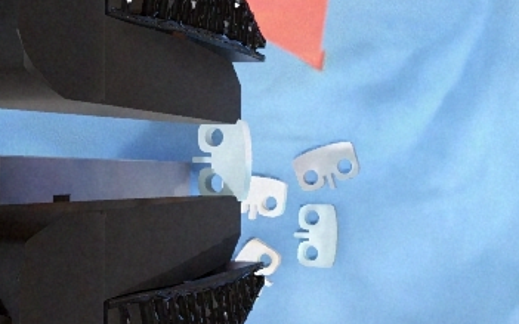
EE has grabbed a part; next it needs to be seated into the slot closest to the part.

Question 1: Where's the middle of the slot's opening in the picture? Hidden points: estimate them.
(60, 244)

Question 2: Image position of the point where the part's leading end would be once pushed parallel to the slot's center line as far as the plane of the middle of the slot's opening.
(85, 157)

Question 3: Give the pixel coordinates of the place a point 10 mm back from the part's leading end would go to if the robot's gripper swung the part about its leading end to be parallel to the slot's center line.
(240, 160)

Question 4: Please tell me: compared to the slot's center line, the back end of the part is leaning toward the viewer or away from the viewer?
toward

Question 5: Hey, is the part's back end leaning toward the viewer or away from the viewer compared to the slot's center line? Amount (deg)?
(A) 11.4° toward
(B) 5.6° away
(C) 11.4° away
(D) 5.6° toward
D

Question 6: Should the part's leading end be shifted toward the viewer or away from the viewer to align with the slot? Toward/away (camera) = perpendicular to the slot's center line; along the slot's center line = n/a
toward

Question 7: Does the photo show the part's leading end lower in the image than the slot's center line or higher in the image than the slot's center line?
higher

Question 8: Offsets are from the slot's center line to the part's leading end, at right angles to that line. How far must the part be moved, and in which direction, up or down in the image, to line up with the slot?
19 mm down

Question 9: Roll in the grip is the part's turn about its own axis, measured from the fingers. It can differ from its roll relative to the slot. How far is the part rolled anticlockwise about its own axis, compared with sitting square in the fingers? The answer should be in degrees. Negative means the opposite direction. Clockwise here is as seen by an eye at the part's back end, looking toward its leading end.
0.5
